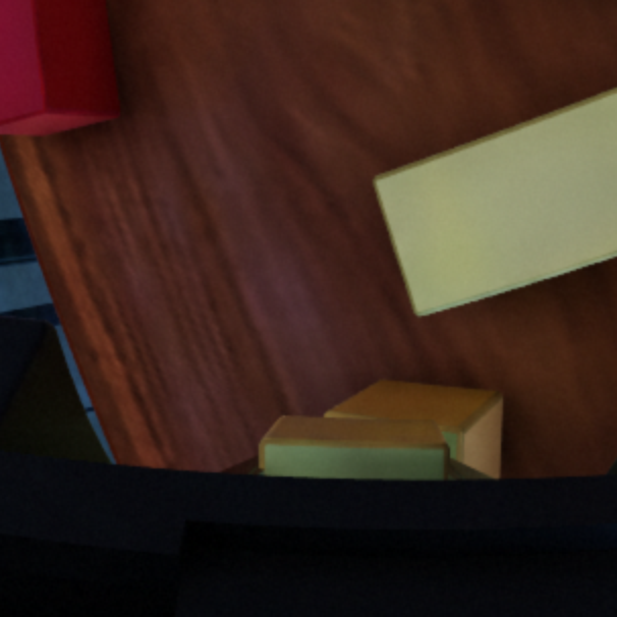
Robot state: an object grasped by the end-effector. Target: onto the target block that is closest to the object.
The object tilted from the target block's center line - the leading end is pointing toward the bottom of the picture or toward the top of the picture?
down
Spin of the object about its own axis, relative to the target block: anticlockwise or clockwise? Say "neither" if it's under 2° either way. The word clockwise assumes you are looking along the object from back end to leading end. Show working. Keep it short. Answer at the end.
Across its leading end, its midline runs from (276, 494) to (436, 497)
Matched to the target block, that would run from (276, 492) to (436, 499)
So it's rolled about 1° anticlockwise
So: neither
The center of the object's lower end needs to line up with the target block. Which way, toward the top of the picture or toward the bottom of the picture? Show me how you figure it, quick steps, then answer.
Leading end at (356, 497), target block at (389, 488)
Gap along the axis ≈ 16.3 mm
Pushed straight on, it lands at (390, 469)
Its miss has a component of 19.1 px toward the top of the picture
Scale that way ≈ 4.6 px/mm
Offset = 19.1 / 4.6 = 4.2 mm
So: down
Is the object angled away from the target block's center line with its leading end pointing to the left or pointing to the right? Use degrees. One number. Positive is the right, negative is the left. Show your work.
Leading end at (356, 497)
10 mm back along its center line: (356, 509)
If it were straight, that would be at (332, 516)
The difference has a component of 21.5 px to the right
At about 5.39 px/mm, that's 21.5 / 5.39 = 4.0 mm
Its back end leans asin(4.0 / 10) = 24° that way, so its leading end points to the left
So: -24
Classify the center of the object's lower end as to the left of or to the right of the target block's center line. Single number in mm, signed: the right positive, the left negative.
0.2
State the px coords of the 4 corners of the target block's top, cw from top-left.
(321, 410), (463, 428), (458, 565), (321, 541)
